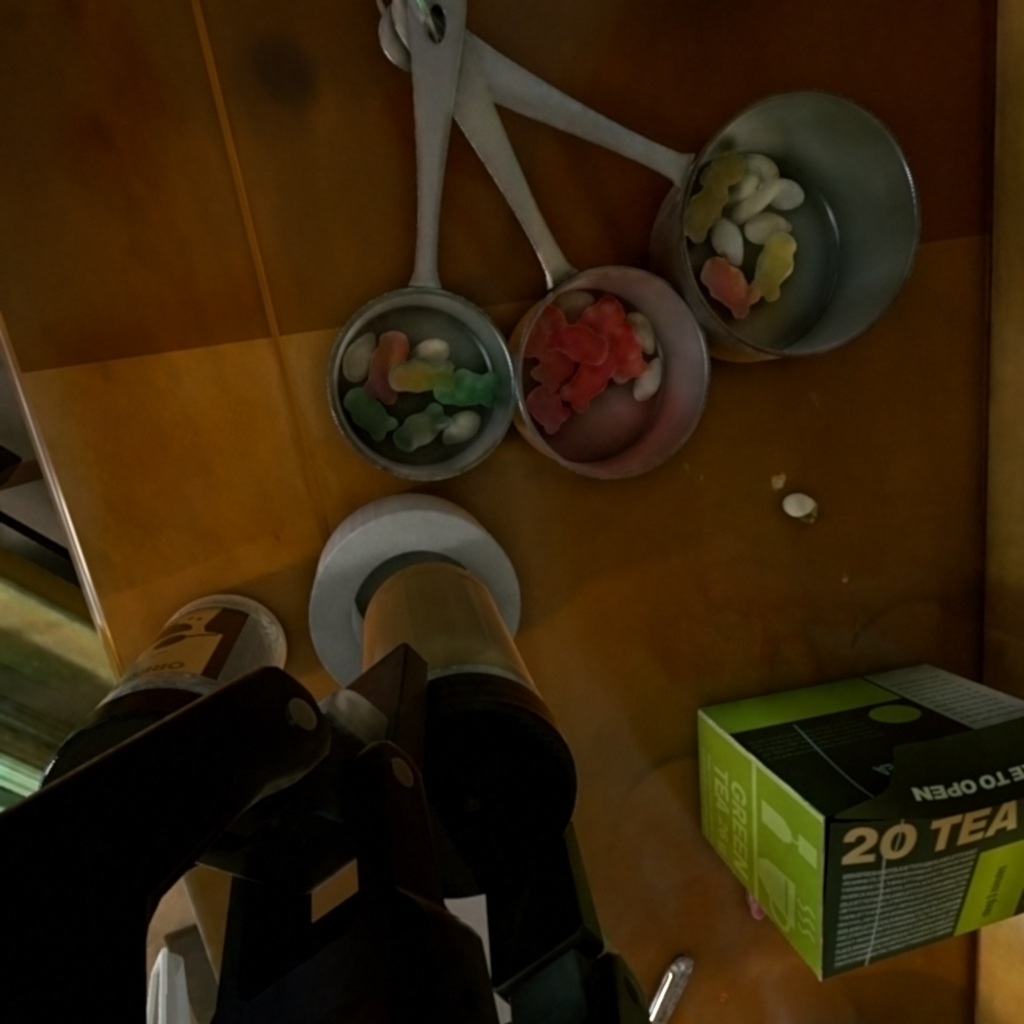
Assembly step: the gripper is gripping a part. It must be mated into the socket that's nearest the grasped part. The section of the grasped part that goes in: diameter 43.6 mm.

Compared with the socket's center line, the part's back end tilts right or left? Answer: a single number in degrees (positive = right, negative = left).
-2
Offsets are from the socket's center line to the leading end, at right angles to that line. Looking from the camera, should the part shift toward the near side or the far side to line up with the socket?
Near side
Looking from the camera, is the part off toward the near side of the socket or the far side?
Far side
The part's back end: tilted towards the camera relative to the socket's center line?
No
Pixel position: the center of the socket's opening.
[419, 613]
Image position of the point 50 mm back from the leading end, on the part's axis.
[448, 700]
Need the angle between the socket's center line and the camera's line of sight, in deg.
21°
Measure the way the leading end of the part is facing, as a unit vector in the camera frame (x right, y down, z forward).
[-0.21, -0.23, 0.95]
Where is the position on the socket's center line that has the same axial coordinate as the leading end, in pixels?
[420, 618]
